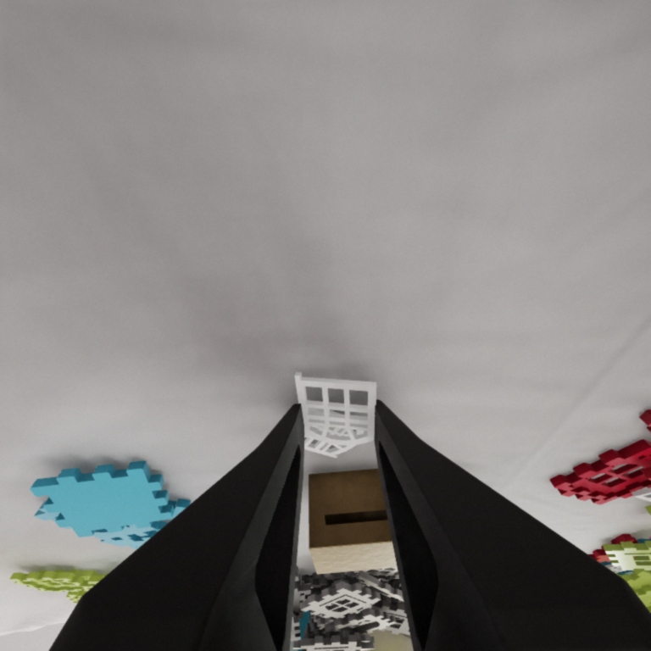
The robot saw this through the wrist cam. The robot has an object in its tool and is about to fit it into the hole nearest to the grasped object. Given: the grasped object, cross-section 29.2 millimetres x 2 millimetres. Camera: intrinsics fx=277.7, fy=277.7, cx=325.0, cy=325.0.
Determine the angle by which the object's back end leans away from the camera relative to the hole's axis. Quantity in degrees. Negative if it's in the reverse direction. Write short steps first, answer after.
Leading end at [338, 443]
30 mm back along its center line: [335, 386]
If it were straight, that would be at [336, 396]
The difference has a component of 10.5 px away from the camera
At about 2.24 px/mm, that's 10.5 / 2.24 = 4.7 mm
Its back end leans asin(4.7 / 30) = 9° that way, so its leading end points toward the camera
Final answer: 9
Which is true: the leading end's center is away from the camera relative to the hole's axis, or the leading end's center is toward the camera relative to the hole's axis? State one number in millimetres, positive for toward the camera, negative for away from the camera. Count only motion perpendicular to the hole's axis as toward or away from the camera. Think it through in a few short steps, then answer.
Leading end at [338, 443], hole at [358, 517]
Gap along the axis ≈ 40.3 mm
Pushed straight in, it lands at [341, 486]
Its miss has a component of 30.2 px away from the camera
Scale that way ≈ 2.31 px/mm
Offset = 30.2 / 2.31 = 13.1 mm
Final answer: -13.1
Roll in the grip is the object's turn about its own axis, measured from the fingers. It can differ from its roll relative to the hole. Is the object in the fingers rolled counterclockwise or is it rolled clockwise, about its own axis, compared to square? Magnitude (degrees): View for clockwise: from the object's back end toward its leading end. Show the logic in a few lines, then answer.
Across its leading end, its midline runs from [321, 440] to [357, 445]
Square in the fingers, that would run from [320, 443] to [357, 442]
So it's rolled about 11° clockwise
Final answer: Clockwise, 11°
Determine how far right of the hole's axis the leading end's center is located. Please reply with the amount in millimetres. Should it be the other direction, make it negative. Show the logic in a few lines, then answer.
Leading end at [338, 443], hole at [358, 517]
Gap along the axis ≈ 40.3 mm
Pushed straight in, it lands at [341, 486]
Its miss has a component of 15.9 px left
Scale that way ≈ 2.09 px/mm
Offset = 15.9 / 2.09 = 7.6 mm
Final answer: -7.6
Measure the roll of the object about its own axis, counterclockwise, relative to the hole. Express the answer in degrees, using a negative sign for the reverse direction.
-13
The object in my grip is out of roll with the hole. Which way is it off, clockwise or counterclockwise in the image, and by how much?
Clockwise, by 13°.
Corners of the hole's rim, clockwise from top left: [324, 515], [390, 509], [393, 519], [324, 525]
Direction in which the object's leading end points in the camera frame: [0.07, 0.88, 0.47]
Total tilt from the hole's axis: 9°
